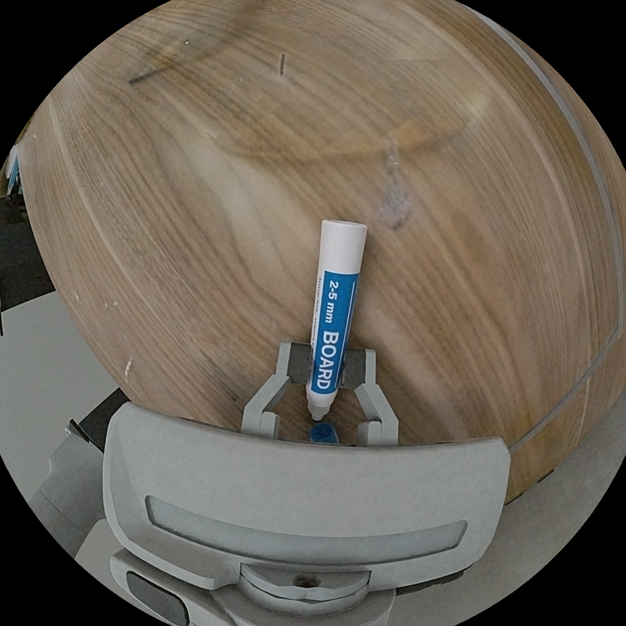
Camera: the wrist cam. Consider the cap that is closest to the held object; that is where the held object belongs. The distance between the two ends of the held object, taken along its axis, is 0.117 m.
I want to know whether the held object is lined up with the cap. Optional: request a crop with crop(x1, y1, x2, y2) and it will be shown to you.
crop(270, 370, 370, 470)
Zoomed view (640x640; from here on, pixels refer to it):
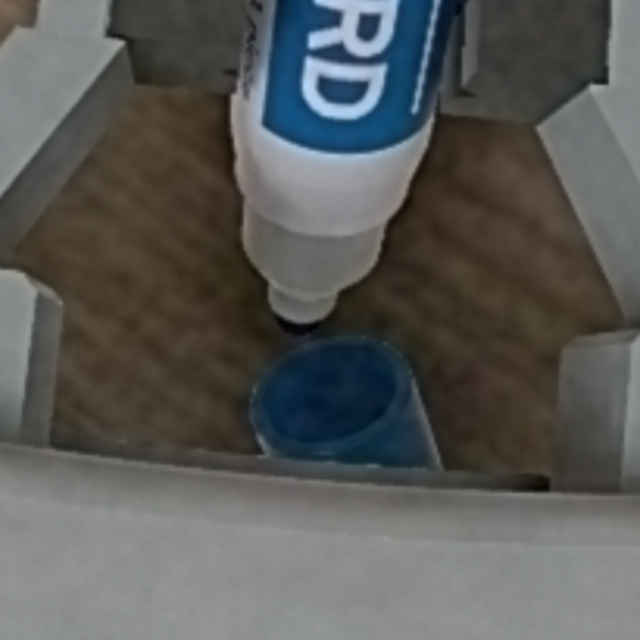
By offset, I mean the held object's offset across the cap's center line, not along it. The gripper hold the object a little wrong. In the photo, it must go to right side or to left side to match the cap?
Right side
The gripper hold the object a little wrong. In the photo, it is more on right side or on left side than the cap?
Left side
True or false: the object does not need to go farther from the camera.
False
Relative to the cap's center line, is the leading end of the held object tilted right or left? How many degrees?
left, 18°
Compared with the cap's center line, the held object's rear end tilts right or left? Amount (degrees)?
right, 18°
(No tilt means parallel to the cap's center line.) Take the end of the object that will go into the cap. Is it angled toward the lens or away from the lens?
Away from the lens
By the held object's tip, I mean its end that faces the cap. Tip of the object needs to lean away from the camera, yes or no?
No
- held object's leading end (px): [295, 335]
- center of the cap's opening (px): [329, 392]
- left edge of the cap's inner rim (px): [264, 415]
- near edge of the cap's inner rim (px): [347, 437]
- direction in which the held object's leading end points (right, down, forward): [-0.09, 0.90, 0.43]
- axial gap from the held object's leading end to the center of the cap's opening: 10.6 mm
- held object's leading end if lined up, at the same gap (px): [304, 322]
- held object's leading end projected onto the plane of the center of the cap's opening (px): [321, 405]
